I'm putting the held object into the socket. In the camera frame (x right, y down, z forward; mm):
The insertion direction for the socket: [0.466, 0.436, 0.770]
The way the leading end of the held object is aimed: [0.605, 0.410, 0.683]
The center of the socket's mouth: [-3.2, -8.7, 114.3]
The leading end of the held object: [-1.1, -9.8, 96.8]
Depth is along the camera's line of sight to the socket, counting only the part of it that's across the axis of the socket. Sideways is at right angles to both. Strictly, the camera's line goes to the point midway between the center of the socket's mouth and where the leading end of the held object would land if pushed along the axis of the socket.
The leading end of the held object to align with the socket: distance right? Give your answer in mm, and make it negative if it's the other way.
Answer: -3.1

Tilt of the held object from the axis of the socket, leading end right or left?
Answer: right

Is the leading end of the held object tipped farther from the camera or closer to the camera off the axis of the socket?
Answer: closer

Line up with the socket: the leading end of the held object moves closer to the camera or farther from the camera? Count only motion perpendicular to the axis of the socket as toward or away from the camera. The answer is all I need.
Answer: farther
